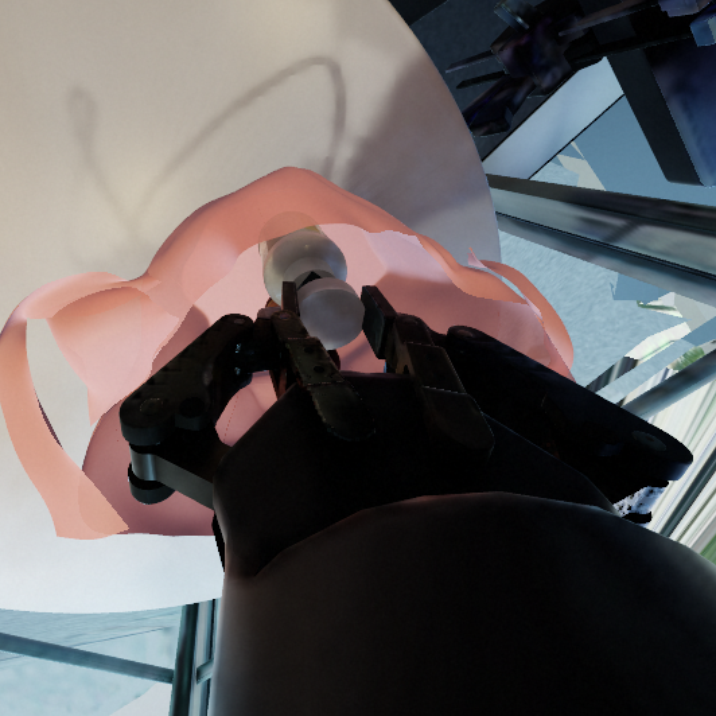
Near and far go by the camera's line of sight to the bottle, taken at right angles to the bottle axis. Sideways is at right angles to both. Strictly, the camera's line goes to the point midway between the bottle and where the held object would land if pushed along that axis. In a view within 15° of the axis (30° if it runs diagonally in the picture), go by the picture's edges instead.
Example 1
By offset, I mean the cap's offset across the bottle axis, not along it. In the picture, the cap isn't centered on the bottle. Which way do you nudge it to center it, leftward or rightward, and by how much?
Leftward, 1.5 mm

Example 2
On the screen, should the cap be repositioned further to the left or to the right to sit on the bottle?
It should be repositioned further to the left.

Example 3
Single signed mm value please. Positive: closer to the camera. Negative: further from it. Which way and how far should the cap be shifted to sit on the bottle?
6.4

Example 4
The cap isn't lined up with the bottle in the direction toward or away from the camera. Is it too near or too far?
Too far

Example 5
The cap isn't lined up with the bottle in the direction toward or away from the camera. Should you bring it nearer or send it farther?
Nearer
